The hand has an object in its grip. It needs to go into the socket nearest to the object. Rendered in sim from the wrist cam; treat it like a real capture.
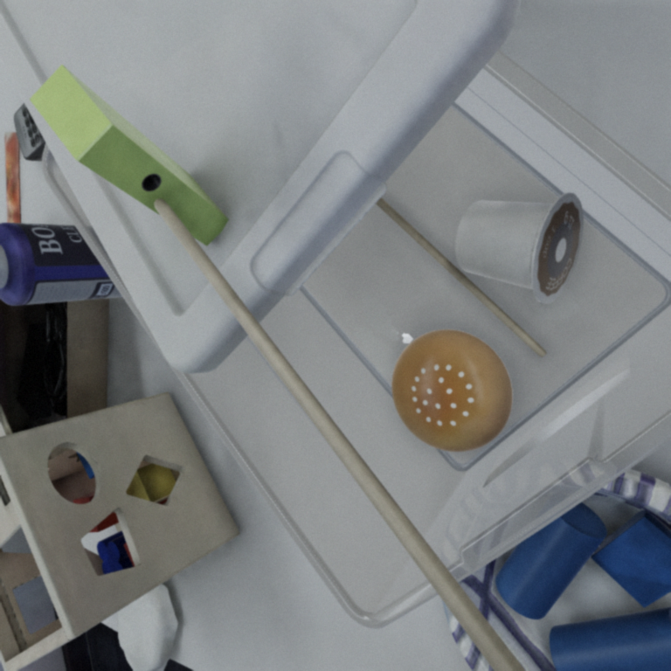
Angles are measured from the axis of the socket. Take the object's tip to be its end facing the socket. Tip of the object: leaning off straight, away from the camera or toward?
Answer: Away
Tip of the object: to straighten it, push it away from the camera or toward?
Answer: Toward
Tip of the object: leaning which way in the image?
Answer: Right
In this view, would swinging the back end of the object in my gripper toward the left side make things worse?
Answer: Yes
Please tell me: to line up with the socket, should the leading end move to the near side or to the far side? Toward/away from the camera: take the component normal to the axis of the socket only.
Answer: near side
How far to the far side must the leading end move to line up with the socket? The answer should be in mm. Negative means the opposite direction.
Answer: -7.5
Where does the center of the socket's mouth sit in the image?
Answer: x=151, y=182
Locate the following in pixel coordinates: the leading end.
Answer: x=158, y=202
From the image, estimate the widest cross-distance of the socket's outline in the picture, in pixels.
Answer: 18 px
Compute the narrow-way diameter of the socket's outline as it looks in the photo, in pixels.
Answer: 14 px
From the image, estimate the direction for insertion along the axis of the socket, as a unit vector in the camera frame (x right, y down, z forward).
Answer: [-0.62, -0.71, 0.33]
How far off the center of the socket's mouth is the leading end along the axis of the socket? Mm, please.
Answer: 1.5 mm
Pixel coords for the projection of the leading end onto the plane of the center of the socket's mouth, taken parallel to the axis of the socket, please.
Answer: x=156, y=199
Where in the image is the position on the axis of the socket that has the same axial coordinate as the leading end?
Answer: x=153, y=185
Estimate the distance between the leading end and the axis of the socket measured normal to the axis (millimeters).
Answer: 7.9 mm
